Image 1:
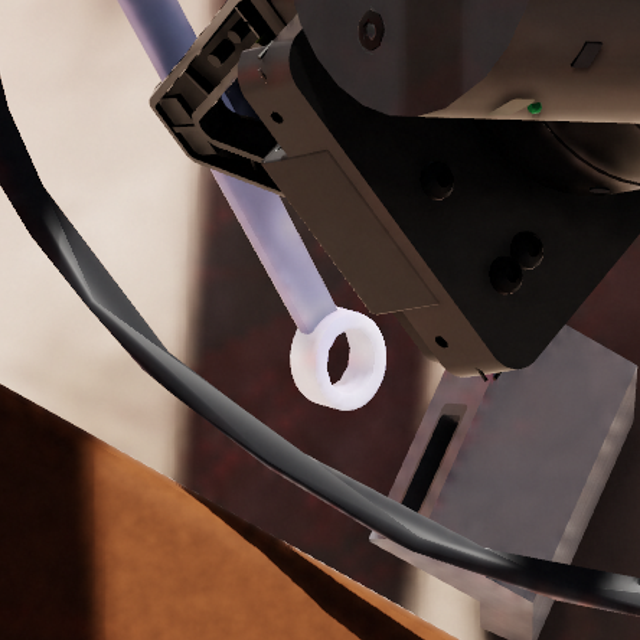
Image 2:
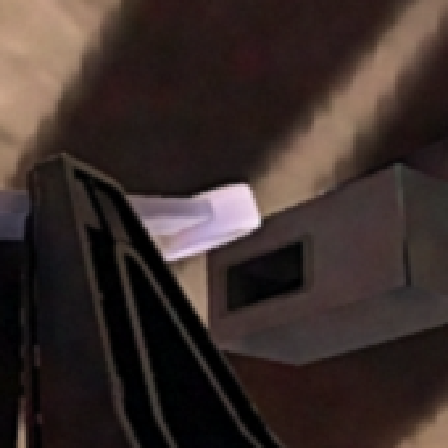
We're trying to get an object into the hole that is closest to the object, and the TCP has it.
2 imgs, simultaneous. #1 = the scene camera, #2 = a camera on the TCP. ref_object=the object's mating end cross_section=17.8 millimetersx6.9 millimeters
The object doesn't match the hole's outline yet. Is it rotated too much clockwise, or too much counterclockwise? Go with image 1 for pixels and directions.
It's rotated too much counterclockwise.
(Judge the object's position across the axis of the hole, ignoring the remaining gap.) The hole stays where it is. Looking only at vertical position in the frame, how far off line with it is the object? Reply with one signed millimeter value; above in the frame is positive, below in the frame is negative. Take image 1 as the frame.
+4.3 mm
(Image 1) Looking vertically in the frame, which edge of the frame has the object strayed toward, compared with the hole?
The top edge
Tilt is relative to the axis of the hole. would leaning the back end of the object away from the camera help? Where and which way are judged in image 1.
yes
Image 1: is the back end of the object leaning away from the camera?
no
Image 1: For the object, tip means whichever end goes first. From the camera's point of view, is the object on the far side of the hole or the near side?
The far side
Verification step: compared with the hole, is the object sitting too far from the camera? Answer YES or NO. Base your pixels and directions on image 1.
YES
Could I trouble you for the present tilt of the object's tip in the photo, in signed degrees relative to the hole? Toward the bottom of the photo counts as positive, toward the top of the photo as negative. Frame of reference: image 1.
+27°
